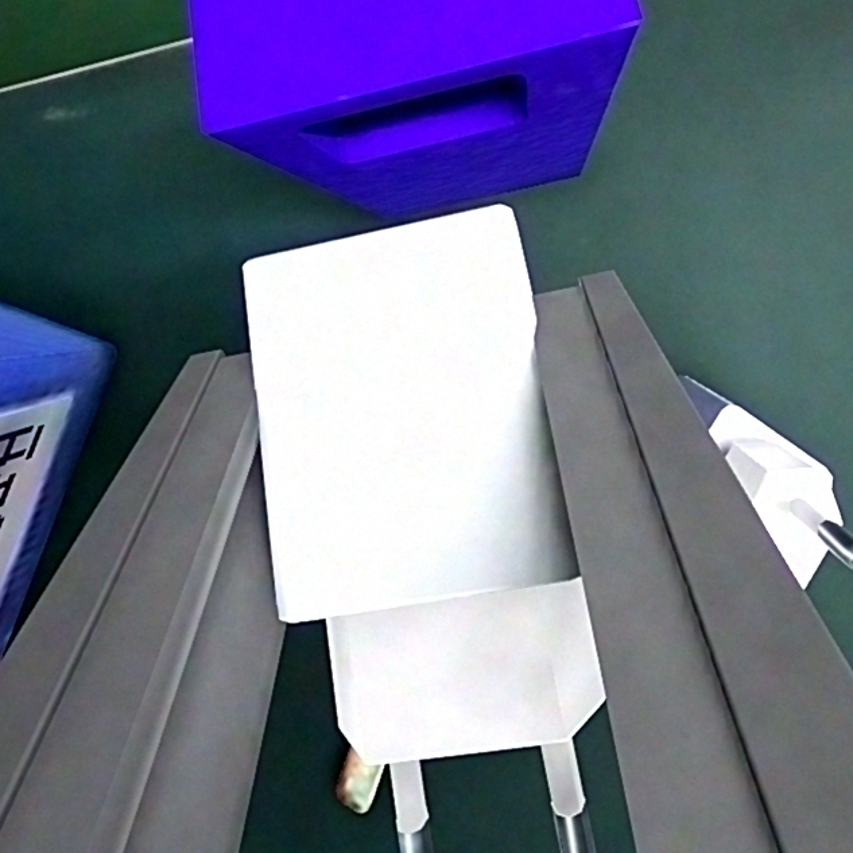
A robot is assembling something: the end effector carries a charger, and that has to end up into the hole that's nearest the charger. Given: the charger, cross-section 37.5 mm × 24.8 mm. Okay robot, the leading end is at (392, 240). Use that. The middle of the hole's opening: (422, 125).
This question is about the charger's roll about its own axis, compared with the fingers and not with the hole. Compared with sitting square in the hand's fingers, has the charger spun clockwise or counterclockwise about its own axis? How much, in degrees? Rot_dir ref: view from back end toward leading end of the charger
0°
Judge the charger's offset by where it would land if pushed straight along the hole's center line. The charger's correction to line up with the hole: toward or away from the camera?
Away
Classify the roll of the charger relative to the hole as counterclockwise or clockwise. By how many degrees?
0°
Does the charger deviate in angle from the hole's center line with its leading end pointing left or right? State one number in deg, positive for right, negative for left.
0
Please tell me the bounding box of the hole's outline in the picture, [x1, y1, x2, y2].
[290, 70, 528, 165]
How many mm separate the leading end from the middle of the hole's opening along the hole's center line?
20.4 mm
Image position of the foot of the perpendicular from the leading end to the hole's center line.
(444, 237)
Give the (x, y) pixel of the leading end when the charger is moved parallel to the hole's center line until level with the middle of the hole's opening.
(370, 116)
